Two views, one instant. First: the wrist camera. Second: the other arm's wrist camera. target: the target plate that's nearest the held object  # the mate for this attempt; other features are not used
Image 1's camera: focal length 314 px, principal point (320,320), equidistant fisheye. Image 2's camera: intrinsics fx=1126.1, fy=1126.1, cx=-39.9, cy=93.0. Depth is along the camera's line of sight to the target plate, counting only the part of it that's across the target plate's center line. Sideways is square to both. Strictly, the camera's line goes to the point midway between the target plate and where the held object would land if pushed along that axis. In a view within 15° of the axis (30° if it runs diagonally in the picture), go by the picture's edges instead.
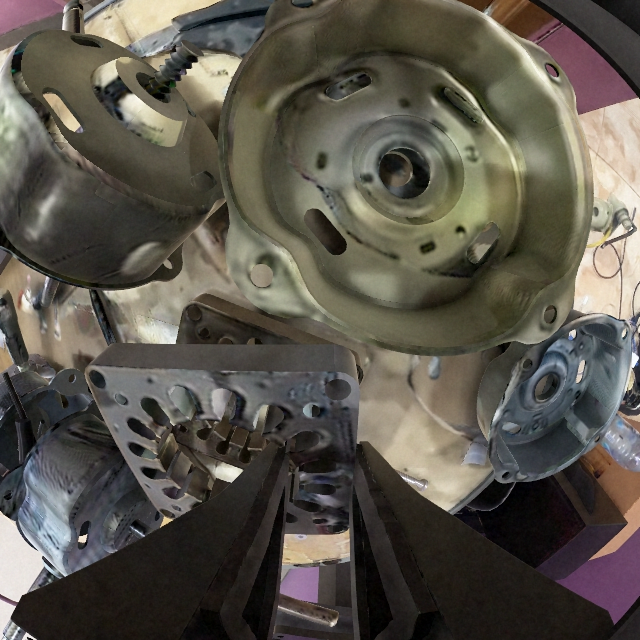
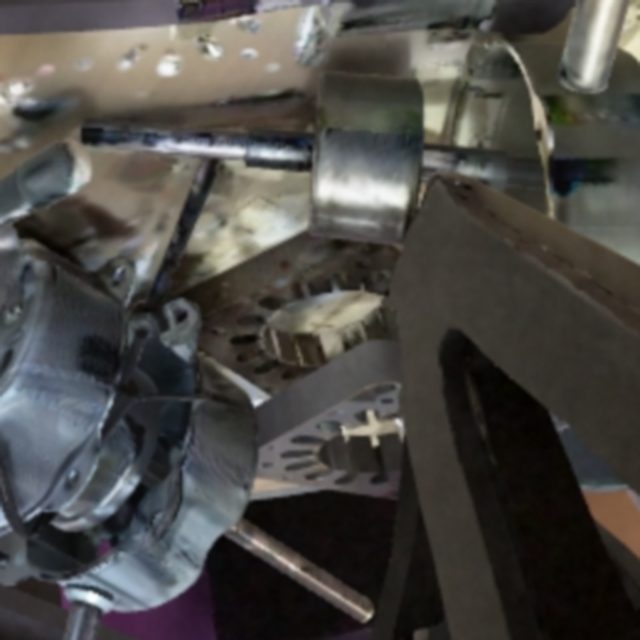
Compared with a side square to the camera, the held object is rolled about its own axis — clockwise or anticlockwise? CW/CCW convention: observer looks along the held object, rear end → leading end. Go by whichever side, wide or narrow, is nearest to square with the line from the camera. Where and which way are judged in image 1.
anticlockwise
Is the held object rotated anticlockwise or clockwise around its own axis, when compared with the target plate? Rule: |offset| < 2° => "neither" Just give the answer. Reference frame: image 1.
anticlockwise
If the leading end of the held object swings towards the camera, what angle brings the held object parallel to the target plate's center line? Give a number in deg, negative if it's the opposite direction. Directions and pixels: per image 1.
-5
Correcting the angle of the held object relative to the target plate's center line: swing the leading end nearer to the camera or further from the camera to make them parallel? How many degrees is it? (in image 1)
5° further
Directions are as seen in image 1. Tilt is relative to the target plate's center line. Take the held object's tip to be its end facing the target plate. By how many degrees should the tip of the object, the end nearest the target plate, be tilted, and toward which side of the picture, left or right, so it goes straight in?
4° to the right
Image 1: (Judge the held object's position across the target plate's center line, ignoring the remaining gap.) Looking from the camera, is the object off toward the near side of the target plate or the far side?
Near side
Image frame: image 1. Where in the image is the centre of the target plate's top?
(248,409)
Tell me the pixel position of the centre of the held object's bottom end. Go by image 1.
(235,445)
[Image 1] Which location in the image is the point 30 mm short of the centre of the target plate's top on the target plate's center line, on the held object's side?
(228,458)
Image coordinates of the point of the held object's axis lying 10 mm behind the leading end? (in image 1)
(228,469)
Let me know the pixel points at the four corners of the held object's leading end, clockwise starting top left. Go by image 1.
(102,342), (357,343), (347,508), (171,495)
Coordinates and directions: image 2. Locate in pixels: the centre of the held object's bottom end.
(383,408)
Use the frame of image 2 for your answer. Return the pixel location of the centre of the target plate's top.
(330,329)
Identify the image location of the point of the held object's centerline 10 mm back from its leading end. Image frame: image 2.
(391,440)
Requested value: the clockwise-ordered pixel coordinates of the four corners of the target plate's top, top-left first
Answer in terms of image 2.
(169,332), (381,230), (487,326), (289,409)
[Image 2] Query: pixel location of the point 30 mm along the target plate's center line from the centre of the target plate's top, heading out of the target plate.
(356,413)
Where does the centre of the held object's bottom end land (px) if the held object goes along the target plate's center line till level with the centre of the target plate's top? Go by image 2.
(353,320)
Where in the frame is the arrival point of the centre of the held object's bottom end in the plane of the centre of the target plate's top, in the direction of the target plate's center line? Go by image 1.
(255,395)
